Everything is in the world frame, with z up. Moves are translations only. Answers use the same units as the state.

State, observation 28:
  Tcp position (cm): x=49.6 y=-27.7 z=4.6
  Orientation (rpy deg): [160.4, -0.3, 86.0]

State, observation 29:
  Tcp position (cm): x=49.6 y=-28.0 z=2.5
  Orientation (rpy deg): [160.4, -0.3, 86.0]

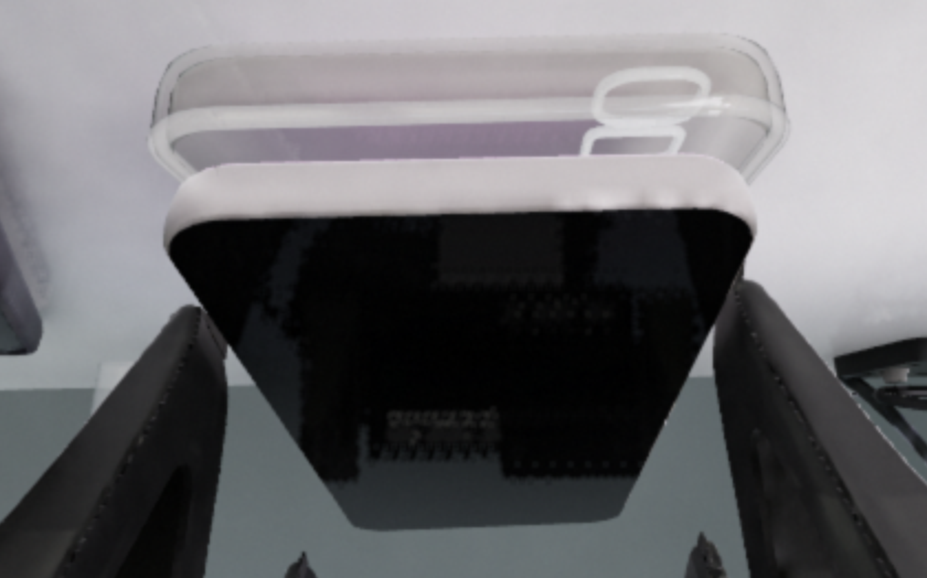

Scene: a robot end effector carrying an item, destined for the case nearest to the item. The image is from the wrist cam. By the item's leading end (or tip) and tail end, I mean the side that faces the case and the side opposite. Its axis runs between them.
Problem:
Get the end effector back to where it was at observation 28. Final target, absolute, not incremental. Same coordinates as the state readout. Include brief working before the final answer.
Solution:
Now at x=49.6 y=-28.0 z=2.5
Move by x=0.0 y=0.3 z=2.1
x: 49.6 + 0.0 = 49.6
y: -28.0 + 0.3 = -27.7
z: 2.5 + 2.1 = 4.6
So: x=49.6 y=-27.7 z=4.6

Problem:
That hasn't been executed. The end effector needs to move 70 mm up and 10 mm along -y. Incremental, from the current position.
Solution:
x=0.0 y=-1.0 z=7.0
